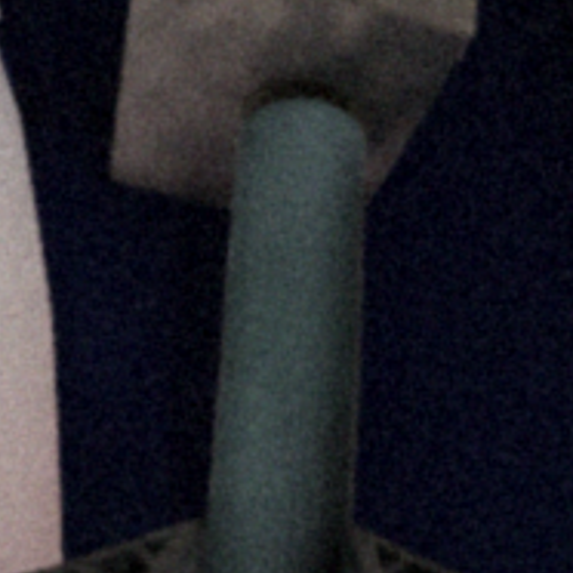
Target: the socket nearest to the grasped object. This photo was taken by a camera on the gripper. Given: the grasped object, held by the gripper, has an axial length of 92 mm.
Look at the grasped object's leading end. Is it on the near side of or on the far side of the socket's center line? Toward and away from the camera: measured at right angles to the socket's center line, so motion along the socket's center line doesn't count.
Near side

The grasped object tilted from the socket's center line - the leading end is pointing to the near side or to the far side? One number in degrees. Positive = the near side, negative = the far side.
6

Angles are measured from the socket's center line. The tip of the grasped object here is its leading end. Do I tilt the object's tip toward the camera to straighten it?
No.

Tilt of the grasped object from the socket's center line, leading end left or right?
Left
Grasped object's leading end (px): [303, 117]
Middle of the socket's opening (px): [304, 118]
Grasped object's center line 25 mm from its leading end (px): [292, 285]
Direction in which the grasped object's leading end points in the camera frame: [0.07, -0.94, 0.34]
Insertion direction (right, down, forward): [0.18, -0.88, 0.45]
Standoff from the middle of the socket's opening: 1 mm
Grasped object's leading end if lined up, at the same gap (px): [303, 125]
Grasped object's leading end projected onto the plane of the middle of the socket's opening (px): [304, 109]
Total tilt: 9 degrees
